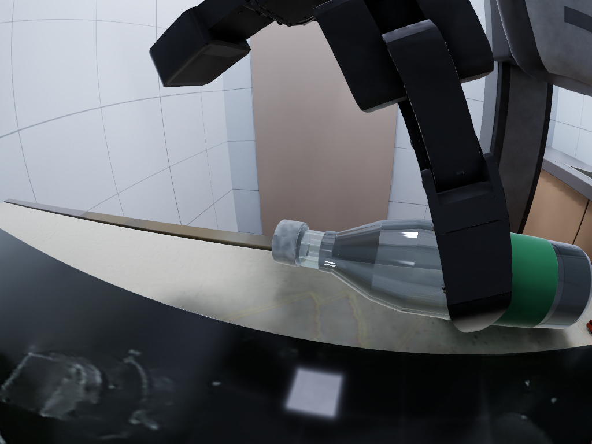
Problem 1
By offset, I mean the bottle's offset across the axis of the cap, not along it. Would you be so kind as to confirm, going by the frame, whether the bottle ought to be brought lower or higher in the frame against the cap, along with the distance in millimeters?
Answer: Higher, 1.2 mm
